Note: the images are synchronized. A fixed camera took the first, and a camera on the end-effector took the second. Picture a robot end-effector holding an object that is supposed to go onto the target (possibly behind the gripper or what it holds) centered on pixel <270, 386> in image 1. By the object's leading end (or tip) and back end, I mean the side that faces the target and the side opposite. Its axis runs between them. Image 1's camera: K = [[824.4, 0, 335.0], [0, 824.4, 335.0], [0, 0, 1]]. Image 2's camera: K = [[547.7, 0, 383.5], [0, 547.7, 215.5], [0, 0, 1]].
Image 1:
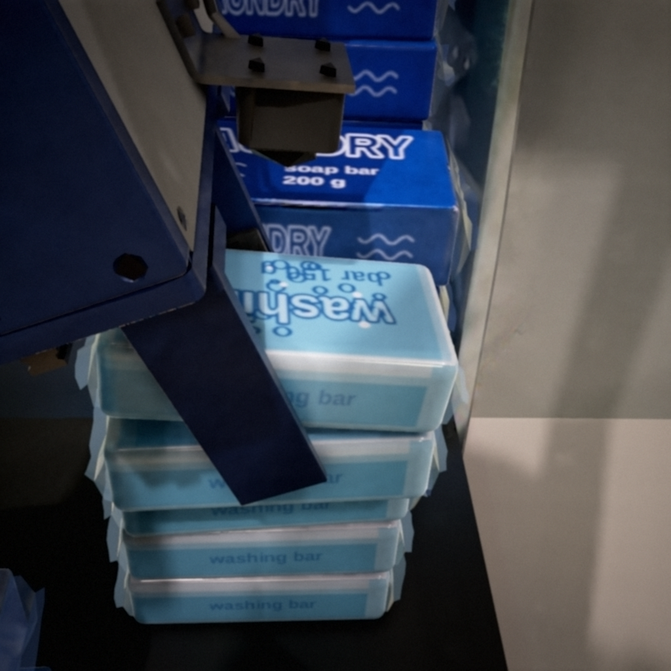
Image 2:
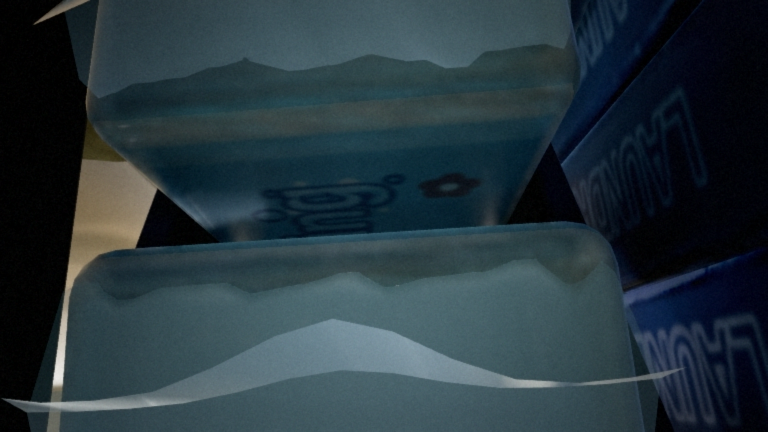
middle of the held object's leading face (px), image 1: [272, 372]
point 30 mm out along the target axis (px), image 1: [269, 308]
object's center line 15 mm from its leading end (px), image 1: [277, 333]
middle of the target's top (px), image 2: [366, 249]
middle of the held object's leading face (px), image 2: [366, 284]
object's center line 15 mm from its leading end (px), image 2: [371, 373]
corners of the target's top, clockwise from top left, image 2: [84, 137], [581, 96], [473, 292], [287, 306]
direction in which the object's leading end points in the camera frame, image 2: [-0.06, -0.97, 0.23]
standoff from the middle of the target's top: 6.1 mm
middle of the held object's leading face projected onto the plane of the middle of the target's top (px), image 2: [364, 251]
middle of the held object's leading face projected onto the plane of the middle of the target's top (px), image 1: [272, 386]

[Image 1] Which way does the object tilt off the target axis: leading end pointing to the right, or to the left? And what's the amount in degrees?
6 degrees left

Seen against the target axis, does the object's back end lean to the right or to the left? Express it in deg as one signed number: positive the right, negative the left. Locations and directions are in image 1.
6

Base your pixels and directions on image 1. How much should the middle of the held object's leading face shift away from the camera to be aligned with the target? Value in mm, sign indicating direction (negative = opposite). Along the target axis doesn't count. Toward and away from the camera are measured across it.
0.4

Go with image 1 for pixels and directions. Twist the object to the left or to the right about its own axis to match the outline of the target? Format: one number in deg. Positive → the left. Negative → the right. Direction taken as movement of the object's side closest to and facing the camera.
-1

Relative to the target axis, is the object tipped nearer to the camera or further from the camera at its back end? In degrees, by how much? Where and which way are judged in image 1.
0 degrees

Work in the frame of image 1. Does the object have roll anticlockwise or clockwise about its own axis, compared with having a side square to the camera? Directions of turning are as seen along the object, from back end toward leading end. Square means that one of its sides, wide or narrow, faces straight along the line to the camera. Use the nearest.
anticlockwise

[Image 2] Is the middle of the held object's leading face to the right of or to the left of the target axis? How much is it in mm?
0.4 mm left

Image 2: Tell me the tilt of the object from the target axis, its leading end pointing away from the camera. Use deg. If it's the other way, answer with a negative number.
-6
